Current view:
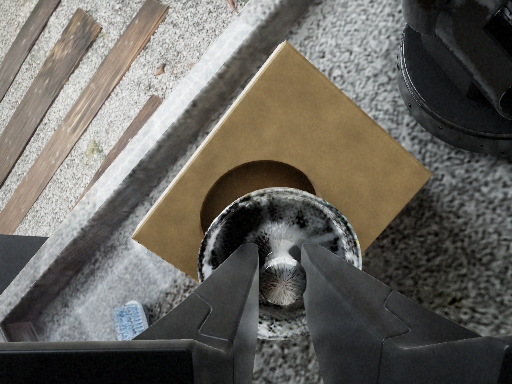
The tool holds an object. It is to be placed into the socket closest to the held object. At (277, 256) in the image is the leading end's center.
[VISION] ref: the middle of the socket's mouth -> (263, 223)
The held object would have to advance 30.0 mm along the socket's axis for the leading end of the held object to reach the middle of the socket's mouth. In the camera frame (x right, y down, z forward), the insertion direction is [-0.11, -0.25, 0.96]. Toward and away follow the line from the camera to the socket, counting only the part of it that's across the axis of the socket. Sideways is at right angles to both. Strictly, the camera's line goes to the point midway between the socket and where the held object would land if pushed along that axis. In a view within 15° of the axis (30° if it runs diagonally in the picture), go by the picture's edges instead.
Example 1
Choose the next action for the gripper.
Tilt the object's rear end 5° right, pivoting on its leading end. Then slide it straight in.
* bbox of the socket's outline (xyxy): [199, 160, 325, 281]
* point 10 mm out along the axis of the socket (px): (267, 232)
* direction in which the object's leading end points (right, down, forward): [-0.02, -0.25, 0.97]
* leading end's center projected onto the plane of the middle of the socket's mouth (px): (264, 223)
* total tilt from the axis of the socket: 5°
